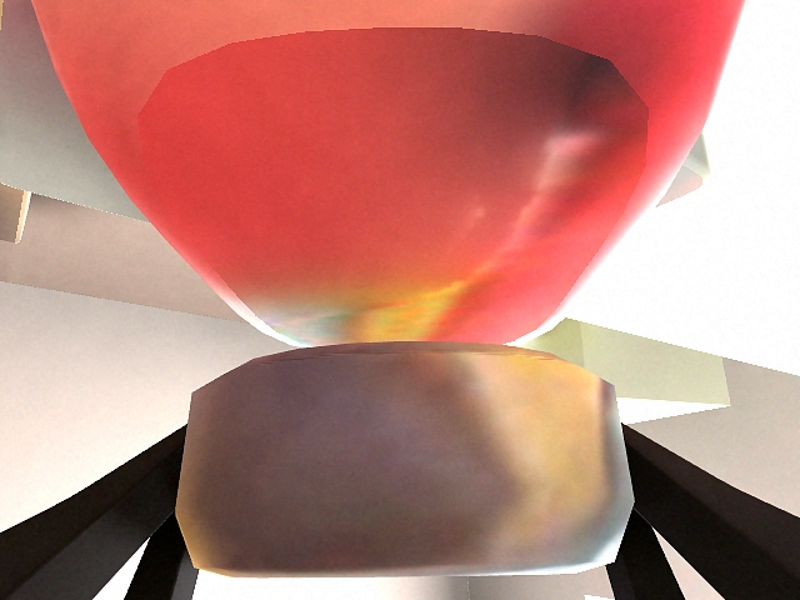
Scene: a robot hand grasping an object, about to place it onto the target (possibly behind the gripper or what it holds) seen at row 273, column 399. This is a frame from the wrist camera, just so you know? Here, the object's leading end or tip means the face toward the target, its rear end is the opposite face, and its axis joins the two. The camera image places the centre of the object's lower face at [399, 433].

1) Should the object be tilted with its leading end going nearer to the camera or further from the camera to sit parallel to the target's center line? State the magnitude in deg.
nearer, 6°

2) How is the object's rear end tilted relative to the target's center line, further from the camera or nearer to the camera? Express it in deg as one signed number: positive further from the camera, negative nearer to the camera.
-6

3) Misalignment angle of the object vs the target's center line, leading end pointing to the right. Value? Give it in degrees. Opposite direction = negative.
-1

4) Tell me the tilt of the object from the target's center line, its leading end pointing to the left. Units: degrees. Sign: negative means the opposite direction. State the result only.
1

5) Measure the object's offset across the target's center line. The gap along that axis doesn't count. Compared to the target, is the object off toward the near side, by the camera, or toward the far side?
Toward the far side, 29.6 mm.

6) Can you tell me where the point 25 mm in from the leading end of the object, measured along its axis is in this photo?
[401, 553]

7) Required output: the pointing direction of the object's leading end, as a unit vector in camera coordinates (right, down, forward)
[-0.01, -0.91, 0.42]

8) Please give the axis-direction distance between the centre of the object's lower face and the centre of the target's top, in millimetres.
27.0 mm

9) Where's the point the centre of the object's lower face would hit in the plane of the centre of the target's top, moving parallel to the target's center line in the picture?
[400, 319]
